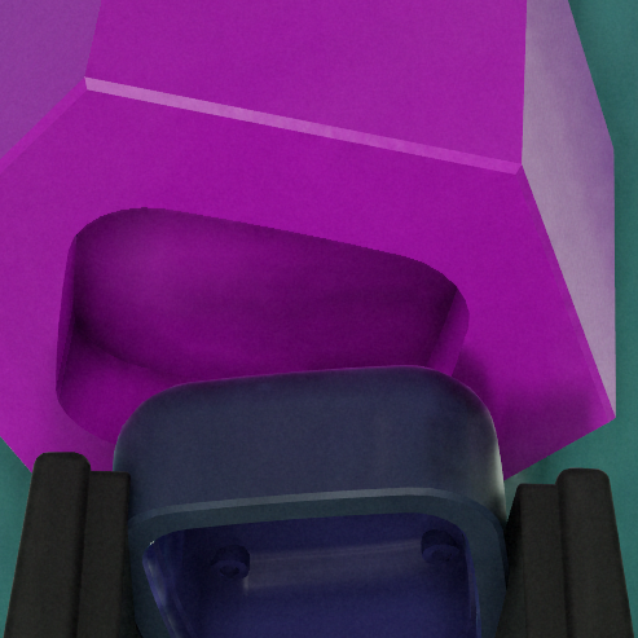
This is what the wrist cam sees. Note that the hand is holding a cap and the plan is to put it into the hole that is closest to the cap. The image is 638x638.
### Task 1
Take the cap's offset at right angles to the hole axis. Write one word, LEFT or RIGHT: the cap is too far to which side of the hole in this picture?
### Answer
RIGHT
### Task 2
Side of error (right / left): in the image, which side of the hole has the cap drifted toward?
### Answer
Right
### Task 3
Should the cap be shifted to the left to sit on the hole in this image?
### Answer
Yes
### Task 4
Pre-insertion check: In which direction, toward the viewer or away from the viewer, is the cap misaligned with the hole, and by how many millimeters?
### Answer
Away from the viewer, 8 mm
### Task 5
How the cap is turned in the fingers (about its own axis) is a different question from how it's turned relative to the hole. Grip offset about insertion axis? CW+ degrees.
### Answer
-11°
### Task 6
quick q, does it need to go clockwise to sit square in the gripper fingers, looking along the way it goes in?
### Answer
yes
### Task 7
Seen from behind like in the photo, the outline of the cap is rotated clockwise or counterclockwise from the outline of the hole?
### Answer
counterclockwise
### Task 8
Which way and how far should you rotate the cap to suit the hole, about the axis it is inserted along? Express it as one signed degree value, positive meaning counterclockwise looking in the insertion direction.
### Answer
-18°
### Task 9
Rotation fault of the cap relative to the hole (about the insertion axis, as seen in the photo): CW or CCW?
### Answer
CCW
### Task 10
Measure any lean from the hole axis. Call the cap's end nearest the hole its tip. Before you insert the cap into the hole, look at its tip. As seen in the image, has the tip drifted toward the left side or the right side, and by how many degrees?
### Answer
The left side, 5 degrees
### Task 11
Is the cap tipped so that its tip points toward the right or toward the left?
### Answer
Its tip points toward the left.
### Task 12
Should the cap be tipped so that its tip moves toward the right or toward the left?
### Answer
Its tip should move toward the right.
